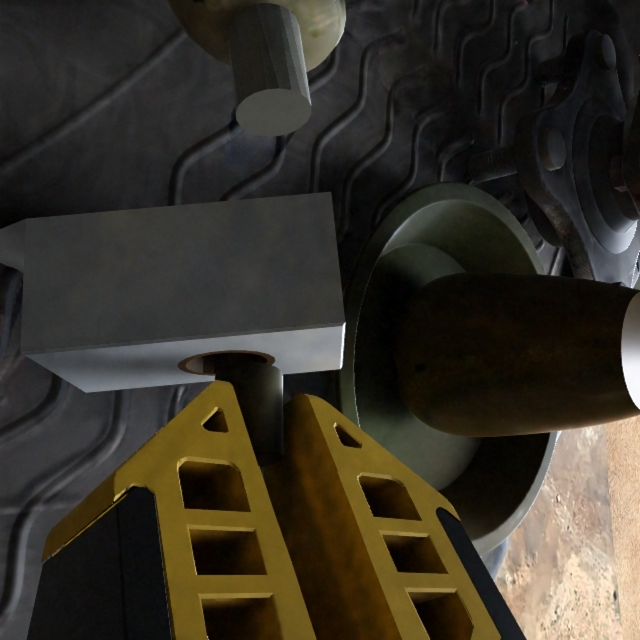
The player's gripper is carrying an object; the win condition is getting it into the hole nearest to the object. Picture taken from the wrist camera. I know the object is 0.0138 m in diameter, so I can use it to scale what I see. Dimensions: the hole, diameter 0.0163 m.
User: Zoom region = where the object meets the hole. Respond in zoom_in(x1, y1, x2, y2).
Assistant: zoom_in(150, 300, 350, 500)
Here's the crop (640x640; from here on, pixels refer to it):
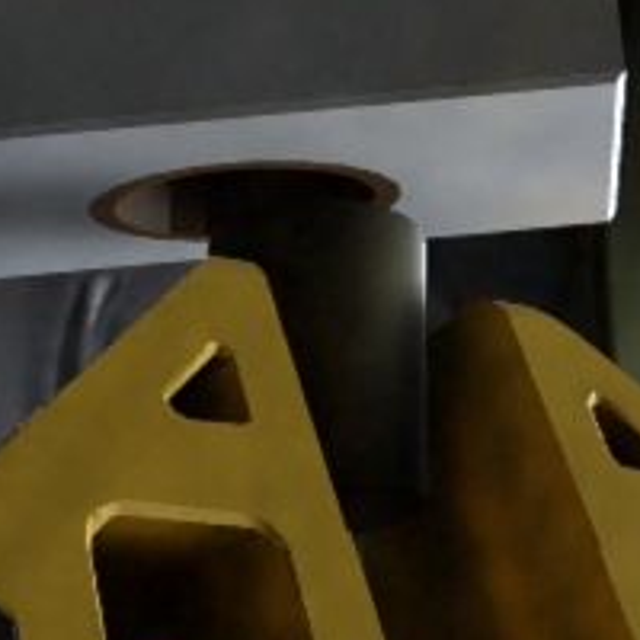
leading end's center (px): [316, 238]
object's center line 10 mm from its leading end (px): [321, 388]
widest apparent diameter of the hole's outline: 262 px
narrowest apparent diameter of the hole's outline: 67 px
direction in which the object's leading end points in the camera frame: [-0.07, -0.90, 0.44]
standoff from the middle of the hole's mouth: 1.8 mm
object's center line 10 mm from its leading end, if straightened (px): [326, 393]
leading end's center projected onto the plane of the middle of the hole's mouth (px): [314, 211]
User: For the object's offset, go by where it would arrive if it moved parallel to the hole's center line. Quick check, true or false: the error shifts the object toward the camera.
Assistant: False
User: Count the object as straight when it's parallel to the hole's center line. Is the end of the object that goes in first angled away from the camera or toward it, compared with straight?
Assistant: away
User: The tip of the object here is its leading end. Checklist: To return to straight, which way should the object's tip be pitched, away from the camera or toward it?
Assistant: The tip should be pitched 8° toward the camera.
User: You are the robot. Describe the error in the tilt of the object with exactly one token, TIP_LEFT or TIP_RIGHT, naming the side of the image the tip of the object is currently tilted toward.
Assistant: TIP_RIGHT
